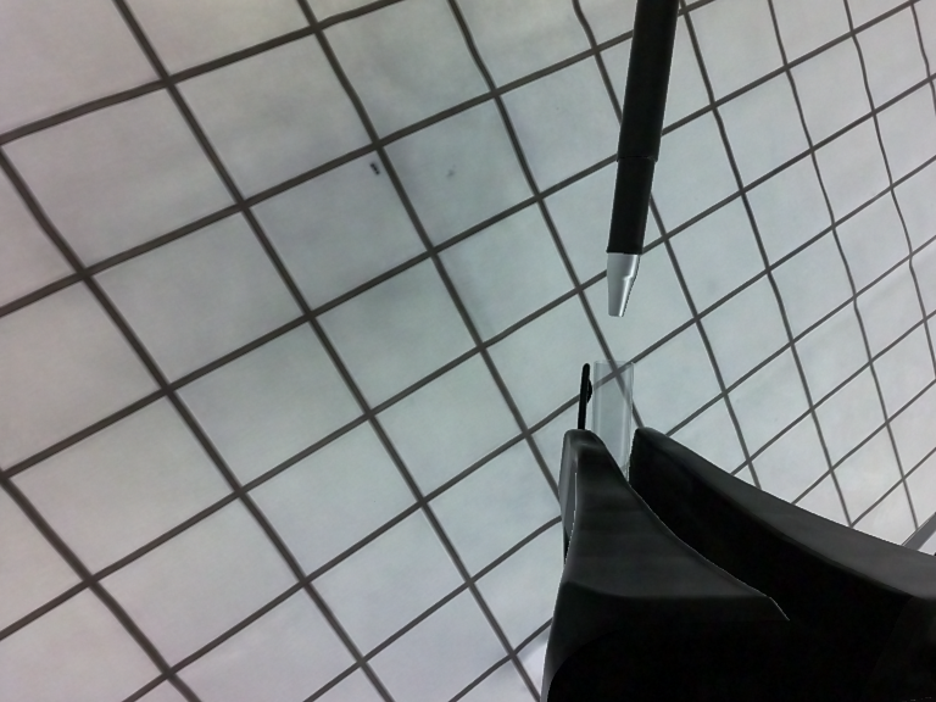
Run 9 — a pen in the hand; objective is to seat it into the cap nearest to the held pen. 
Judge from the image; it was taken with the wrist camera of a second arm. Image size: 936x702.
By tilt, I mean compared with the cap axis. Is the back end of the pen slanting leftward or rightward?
It slants rightward.
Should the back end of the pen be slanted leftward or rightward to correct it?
It should be slanted leftward.
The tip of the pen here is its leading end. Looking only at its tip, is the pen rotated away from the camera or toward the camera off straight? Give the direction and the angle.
Away from the camera, 3.9°
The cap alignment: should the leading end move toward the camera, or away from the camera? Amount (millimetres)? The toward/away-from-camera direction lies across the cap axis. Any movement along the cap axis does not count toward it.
Unclear from this view: probably between 9.0 mm toward and 3.0 mm away. A closer look or another angle would help.
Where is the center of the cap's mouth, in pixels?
(613, 362)
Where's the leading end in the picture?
(615, 316)
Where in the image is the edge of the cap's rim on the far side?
(613, 360)
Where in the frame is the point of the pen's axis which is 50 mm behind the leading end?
(644, 99)
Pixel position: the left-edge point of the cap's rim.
(595, 361)
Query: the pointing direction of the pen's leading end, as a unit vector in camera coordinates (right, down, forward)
[-0.07, 0.98, 0.19]
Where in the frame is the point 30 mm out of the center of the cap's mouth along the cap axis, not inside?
(619, 241)
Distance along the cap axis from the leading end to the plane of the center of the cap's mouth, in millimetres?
11.6 mm
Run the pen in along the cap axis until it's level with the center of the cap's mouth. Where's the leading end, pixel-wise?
(613, 362)
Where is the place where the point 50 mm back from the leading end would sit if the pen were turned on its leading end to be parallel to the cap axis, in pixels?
(625, 106)
